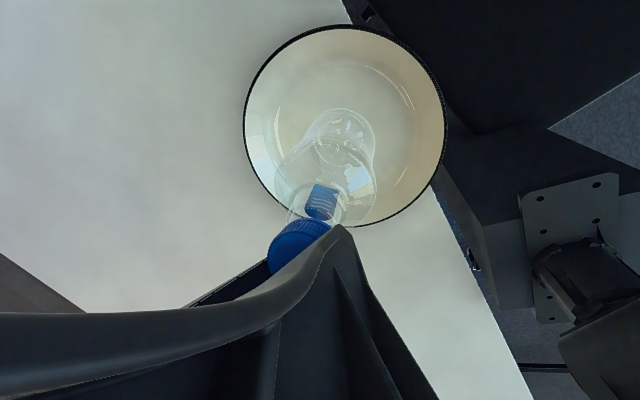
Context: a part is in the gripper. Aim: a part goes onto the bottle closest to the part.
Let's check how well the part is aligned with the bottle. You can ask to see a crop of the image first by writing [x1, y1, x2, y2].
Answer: [250, 160, 390, 300]
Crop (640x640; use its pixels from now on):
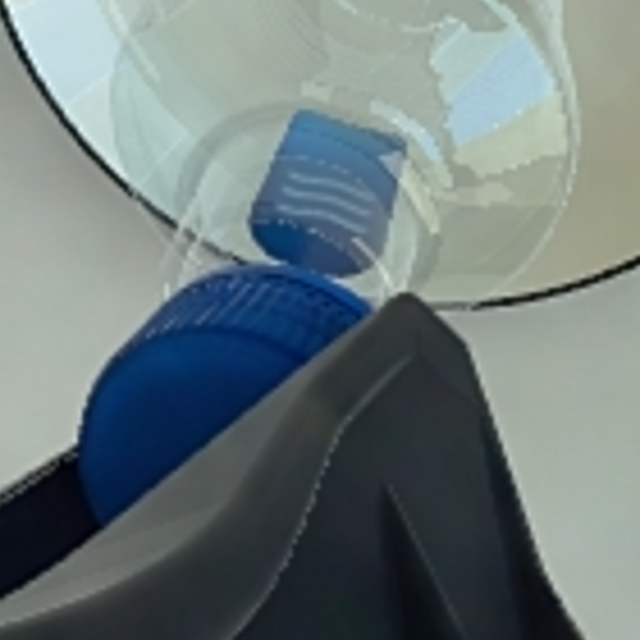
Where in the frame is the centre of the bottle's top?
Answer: [276, 308]
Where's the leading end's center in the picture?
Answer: [279, 402]
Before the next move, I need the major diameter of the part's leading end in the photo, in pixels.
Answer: 305 px
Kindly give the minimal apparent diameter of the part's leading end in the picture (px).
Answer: 253 px
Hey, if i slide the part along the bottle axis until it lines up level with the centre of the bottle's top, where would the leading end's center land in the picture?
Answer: [293, 358]
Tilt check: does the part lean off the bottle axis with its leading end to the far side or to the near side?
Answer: Far side
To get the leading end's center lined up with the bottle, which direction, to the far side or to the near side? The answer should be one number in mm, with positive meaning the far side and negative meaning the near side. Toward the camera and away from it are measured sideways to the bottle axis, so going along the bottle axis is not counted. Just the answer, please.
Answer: -6.1
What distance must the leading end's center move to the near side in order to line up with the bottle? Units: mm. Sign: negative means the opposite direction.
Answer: +6.1
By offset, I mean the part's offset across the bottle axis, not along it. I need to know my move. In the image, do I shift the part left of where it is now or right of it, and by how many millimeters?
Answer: Left of it, 3.6 mm
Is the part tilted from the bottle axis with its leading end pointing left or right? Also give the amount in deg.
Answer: Right, 10°
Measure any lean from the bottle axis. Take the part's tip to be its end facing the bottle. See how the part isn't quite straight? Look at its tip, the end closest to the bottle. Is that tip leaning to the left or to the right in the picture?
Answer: Right
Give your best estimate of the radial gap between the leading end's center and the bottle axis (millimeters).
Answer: 7.0 mm
